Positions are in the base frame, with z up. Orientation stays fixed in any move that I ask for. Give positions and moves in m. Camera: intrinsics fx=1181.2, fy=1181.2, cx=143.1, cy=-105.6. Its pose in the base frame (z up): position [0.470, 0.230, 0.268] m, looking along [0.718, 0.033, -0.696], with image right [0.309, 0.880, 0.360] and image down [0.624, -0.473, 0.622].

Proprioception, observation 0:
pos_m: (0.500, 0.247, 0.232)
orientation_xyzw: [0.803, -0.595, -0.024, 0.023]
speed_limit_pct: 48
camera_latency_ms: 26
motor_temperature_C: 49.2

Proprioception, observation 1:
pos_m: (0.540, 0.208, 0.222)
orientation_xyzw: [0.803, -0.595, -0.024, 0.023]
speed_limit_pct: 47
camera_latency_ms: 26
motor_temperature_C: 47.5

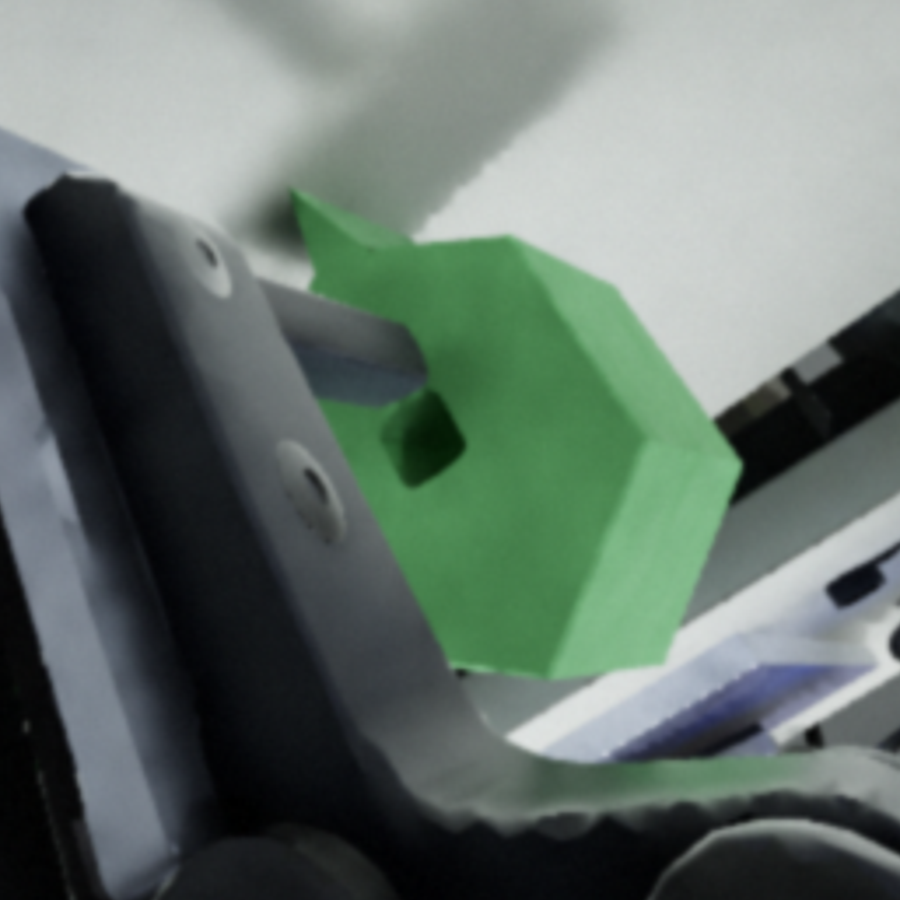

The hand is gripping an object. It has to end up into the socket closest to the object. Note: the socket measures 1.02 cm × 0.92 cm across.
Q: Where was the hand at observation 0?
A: (0.500, 0.247, 0.232)

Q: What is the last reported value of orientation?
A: [0.803, -0.595, -0.024, 0.023]

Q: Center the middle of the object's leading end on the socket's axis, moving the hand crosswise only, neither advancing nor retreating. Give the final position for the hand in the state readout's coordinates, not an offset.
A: (0.542, 0.204, 0.228)
